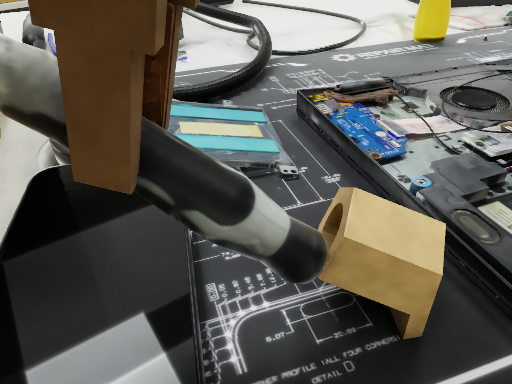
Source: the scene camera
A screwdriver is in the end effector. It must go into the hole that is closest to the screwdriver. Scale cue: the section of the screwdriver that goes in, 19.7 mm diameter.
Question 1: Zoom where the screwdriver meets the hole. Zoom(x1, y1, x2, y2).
zoom(100, 74, 410, 384)
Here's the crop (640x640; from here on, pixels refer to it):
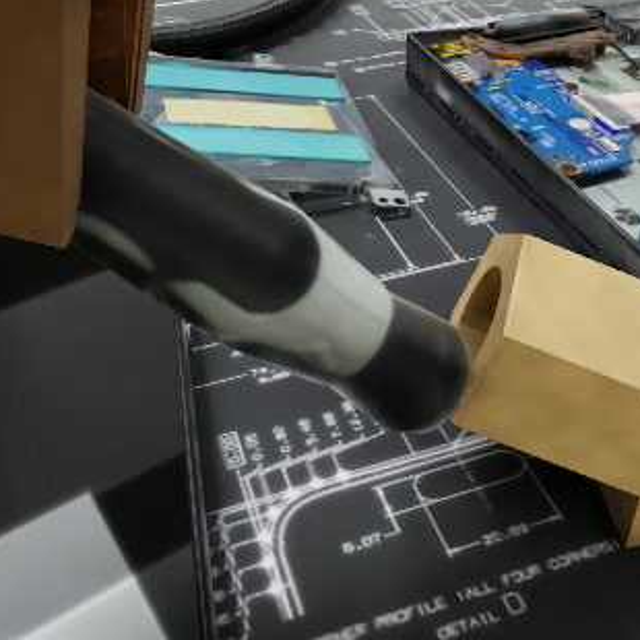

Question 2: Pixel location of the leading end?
(436, 387)

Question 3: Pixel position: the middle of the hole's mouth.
(474, 322)

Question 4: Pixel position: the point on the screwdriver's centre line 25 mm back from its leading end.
(306, 305)

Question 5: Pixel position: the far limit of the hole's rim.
(460, 319)

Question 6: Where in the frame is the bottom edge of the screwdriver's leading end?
(409, 435)

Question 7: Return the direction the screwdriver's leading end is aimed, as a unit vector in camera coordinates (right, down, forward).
[0.79, 0.52, 0.33]

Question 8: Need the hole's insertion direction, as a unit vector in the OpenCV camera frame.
[0.93, 0.37, 0.04]

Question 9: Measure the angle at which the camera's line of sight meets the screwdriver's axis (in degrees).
58.8

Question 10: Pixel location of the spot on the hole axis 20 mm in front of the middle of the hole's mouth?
(364, 278)

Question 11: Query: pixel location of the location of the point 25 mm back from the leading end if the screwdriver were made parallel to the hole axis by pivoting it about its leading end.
(283, 327)

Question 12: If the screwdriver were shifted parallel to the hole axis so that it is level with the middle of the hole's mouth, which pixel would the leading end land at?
(467, 399)

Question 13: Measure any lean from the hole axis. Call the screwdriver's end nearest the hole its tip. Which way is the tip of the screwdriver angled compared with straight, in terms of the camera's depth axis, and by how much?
Away from the camera, 17.8°

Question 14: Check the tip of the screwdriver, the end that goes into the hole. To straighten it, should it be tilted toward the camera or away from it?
Toward the camera

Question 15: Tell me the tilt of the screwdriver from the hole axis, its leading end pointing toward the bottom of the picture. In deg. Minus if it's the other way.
10.2

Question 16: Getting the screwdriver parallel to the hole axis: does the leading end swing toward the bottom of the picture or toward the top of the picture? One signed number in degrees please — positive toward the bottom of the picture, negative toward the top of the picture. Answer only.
-10.2

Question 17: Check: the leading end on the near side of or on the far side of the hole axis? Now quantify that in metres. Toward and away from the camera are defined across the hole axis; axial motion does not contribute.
0.0126 m to the near side

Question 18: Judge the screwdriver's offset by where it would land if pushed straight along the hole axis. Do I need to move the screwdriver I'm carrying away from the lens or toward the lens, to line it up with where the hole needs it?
I need to move it away from the lens.
